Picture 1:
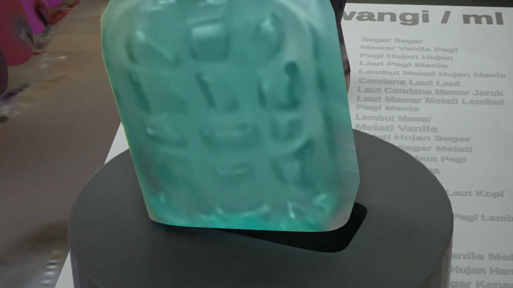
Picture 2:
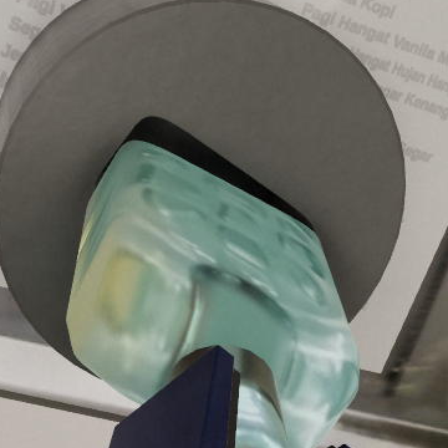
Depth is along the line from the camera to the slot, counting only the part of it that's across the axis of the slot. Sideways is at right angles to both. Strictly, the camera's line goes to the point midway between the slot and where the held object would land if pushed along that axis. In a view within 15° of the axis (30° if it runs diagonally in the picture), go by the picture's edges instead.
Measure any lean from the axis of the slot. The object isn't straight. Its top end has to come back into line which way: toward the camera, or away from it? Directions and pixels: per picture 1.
away
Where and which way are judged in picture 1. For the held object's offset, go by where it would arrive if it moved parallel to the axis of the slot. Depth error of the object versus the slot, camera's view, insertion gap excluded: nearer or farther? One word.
nearer
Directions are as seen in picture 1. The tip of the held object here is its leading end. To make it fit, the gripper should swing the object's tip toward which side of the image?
Left
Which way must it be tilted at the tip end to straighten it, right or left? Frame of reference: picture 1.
left
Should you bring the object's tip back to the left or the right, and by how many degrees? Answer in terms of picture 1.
The left, 8°
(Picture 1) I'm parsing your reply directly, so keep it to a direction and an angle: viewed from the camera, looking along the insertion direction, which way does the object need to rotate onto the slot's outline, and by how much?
clockwise 8°
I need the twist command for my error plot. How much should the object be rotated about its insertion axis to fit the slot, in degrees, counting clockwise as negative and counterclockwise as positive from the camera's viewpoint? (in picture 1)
-8°
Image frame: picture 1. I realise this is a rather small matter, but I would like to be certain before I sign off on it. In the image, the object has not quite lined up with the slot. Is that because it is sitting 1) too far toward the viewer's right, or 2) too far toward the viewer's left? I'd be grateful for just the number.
2
